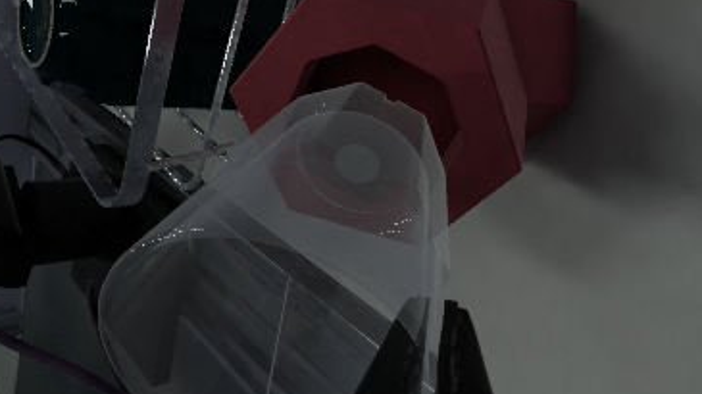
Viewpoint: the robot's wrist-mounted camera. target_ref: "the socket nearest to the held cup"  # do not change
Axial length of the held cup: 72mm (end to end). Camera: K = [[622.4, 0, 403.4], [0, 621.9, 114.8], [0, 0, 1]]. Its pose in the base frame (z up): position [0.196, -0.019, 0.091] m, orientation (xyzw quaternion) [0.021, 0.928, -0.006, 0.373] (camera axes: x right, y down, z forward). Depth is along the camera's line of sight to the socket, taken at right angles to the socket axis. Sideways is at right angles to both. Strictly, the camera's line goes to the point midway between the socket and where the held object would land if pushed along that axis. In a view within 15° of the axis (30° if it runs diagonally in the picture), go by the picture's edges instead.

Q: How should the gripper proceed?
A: Move the held cup 0.5 mm left. Then guide it straight in.
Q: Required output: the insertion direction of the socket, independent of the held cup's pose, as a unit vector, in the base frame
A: [0.42, -0.49, -0.76]
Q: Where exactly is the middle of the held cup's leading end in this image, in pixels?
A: [359, 158]
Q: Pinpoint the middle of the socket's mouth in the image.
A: [371, 130]
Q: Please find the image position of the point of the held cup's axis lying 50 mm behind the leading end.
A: [302, 285]
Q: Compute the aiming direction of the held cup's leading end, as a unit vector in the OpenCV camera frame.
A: [0.18, -0.47, 0.86]
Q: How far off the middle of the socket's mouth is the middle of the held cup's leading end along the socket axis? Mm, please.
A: 15.0 mm
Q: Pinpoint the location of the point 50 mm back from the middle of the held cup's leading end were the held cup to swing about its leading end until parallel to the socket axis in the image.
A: [296, 285]
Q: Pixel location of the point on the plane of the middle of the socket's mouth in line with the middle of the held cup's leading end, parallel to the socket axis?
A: [373, 131]
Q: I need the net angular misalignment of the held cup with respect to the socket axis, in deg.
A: 2°
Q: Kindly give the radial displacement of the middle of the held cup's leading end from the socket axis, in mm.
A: 0.6 mm
